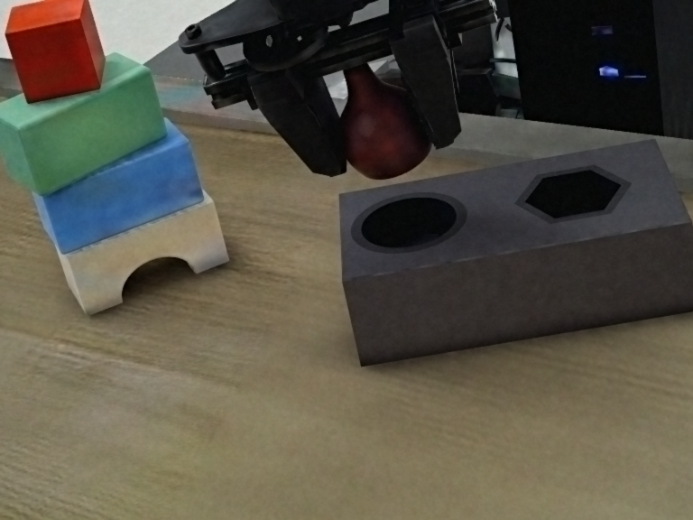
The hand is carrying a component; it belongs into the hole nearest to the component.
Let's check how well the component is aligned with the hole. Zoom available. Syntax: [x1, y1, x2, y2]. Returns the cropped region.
[210, 30, 540, 360]
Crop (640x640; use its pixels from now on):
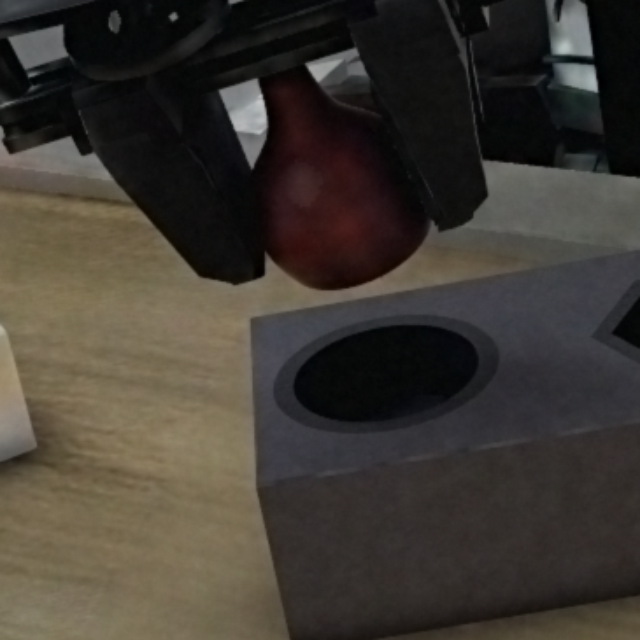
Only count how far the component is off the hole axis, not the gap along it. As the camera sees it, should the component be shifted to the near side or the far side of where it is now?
the far side
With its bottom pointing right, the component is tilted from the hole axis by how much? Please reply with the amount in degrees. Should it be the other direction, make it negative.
12
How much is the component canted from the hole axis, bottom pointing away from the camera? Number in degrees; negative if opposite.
8
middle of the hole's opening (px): (385, 372)
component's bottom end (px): (358, 237)
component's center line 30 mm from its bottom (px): (297, 107)
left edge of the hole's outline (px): (293, 389)
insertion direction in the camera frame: [0.18, 0.84, 0.51]
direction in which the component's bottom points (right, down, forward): [0.37, 0.71, 0.61]
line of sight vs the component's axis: 56°
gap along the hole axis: 29.9 mm
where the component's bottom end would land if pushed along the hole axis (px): (385, 380)
